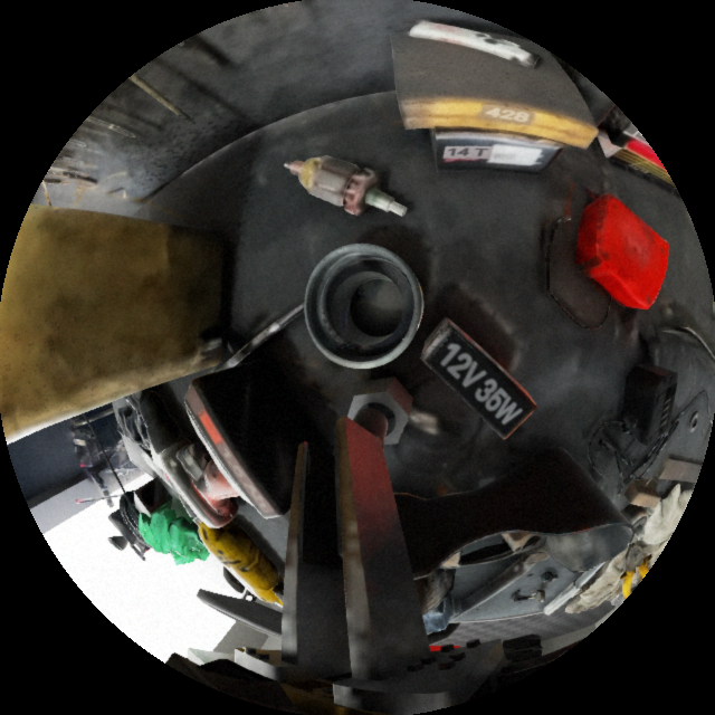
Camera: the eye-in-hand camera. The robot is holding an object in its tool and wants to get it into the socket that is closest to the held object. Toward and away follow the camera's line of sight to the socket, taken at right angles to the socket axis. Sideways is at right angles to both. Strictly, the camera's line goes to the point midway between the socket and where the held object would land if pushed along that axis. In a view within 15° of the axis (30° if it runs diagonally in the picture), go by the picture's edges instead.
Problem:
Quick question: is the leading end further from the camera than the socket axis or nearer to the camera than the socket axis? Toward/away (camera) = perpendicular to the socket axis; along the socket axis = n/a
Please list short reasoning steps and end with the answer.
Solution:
Leading end at (370, 423), socket at (376, 420)
Gap along the axis ≈ 10.1 mm
Pushed straight in, it lands at (374, 416)
Its miss has a component of 3.2 px nearer to the camera
Scale that way ≈ 1.47 px/mm
Offset = 3.2 / 1.47 = 2.2 mm
Answer: Nearer

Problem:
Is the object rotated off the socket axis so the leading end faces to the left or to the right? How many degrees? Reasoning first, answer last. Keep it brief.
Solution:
Leading end at (370, 423)
10 mm back along its center line: (367, 432)
If it were straight, that would be at (366, 431)
The difference has a component of 1.4 px to the right
At about 1.88 px/mm, that's 1.4 / 1.88 = 0.7 mm
Its tail end leans asin(0.7 / 10) = 4° that way, so its leading end points to the left
Answer: 4 deg left

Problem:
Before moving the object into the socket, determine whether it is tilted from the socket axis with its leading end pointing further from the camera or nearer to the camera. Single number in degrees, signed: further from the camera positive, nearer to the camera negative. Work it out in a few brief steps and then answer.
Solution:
Leading end at (370, 423)
10 mm back along its center line: (367, 432)
If it were straight, that would be at (366, 431)
The difference has a component of 1.0 px further from the camera
At about 1.6 px/mm, that's 1.0 / 1.6 = 0.6 mm
Its tail end leans asin(0.6 / 10) = 3° that way, so its leading end points nearer to the camera
Answer: -3

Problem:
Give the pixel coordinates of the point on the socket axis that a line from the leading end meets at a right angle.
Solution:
(372, 427)
